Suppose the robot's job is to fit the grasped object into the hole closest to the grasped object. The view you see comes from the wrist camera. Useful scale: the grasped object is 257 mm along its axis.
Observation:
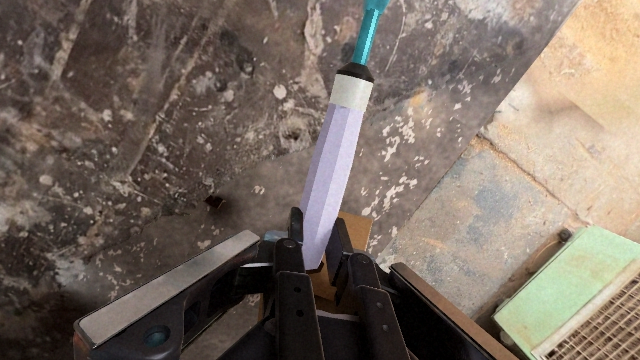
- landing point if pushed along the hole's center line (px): (304, 265)
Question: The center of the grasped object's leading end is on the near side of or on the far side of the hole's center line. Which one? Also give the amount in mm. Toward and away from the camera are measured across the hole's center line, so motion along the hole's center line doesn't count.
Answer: 3.6 mm to the near side
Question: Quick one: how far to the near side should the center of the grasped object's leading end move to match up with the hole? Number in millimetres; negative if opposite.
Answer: -3.6
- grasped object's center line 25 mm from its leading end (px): (314, 225)
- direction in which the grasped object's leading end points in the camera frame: [-0.24, 0.92, 0.29]
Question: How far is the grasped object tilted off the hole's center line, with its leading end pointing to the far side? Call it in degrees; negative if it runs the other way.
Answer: 0
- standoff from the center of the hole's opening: 4.5 mm
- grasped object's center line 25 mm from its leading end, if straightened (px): (311, 224)
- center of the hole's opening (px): (305, 262)
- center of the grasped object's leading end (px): (305, 259)
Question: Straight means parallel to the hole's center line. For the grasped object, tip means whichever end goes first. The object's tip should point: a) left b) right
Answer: b
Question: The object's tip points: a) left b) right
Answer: a
